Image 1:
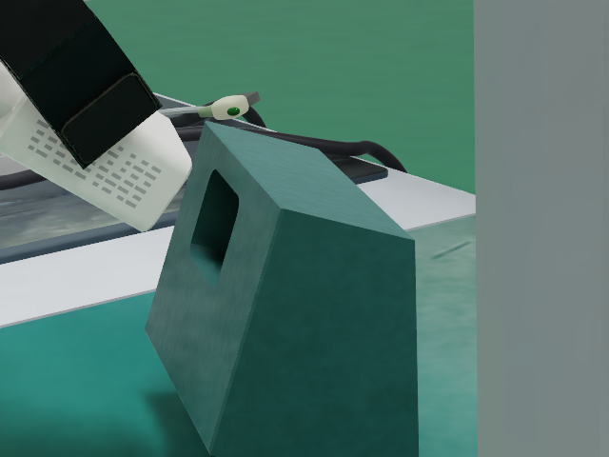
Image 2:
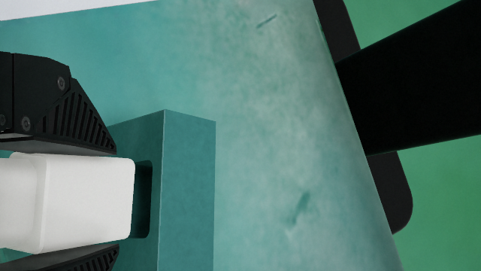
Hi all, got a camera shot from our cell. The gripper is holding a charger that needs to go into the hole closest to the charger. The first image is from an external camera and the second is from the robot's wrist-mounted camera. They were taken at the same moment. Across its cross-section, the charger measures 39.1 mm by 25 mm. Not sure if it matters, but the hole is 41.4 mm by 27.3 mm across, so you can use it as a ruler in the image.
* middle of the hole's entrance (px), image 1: (213, 227)
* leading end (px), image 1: (158, 175)
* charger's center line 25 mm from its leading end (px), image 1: (85, 133)
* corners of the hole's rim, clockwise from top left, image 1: (213, 165), (241, 200), (214, 292), (187, 252)
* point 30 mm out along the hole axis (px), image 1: (113, 203)
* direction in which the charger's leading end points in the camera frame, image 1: [0.78, 0.46, 0.44]
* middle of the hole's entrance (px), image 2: (136, 199)
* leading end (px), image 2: (114, 196)
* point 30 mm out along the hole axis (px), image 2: (85, 195)
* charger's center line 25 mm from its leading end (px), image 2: (75, 198)
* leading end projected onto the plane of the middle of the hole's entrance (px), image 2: (148, 199)
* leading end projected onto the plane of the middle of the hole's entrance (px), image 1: (224, 191)

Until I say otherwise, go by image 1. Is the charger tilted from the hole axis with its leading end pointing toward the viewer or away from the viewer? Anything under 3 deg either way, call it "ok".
away

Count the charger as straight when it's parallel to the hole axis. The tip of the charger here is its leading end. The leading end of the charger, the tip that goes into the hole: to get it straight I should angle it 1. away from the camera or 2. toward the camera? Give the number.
2

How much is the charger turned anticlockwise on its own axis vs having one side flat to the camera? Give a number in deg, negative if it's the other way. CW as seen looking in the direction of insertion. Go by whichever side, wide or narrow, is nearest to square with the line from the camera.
-14

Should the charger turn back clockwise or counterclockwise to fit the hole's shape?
counterclockwise

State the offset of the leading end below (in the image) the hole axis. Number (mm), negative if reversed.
-10.6

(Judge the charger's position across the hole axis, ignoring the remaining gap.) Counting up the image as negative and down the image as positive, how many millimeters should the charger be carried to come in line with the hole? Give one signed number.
+10.6 mm

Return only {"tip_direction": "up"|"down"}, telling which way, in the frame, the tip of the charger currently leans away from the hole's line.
{"tip_direction": "down"}

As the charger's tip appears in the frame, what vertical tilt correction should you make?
Tip tilted up

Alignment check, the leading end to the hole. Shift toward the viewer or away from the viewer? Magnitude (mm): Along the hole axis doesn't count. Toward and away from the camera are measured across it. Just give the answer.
away, 2.7 mm

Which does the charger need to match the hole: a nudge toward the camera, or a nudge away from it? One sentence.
It needs a nudge away from the camera.

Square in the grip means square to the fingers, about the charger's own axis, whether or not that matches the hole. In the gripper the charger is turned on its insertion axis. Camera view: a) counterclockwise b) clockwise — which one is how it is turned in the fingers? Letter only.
b
